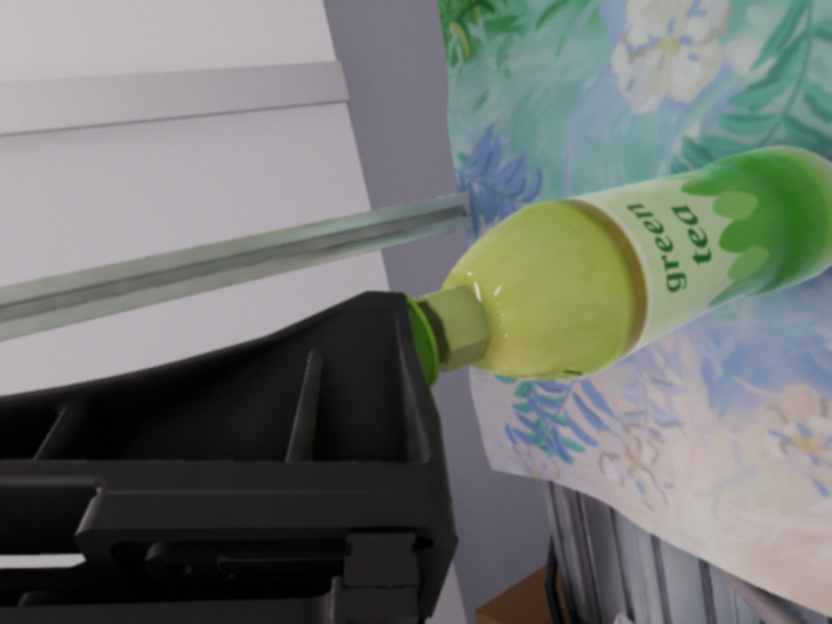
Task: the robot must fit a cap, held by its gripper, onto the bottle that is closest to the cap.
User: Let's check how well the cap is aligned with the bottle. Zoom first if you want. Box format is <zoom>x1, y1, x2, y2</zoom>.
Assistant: <zoom>360, 260, 510, 410</zoom>
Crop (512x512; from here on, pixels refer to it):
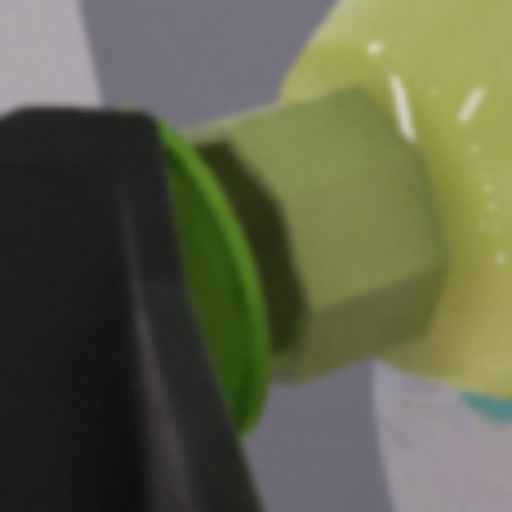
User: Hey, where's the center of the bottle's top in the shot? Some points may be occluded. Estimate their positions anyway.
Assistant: (233, 256)
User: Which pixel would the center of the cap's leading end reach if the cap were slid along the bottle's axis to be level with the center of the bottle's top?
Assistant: (233, 256)
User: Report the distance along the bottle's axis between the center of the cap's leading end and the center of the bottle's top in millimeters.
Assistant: 7.6 mm
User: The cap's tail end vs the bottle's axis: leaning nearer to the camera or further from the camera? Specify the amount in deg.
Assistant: nearer, 5°
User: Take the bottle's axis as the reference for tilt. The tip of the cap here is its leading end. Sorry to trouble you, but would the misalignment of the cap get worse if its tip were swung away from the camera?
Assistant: Yes
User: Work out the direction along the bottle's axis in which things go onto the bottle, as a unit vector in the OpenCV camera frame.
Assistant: [0.86, -0.27, 0.42]
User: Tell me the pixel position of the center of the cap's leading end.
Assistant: (163, 280)
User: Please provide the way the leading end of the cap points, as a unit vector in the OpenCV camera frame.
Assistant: [0.83, -0.26, 0.50]
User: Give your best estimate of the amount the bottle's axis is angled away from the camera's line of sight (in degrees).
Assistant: 64°
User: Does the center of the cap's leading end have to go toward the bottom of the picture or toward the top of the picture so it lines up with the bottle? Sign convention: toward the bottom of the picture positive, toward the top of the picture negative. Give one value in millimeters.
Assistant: 0.0
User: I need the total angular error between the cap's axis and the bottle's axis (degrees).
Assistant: 5°
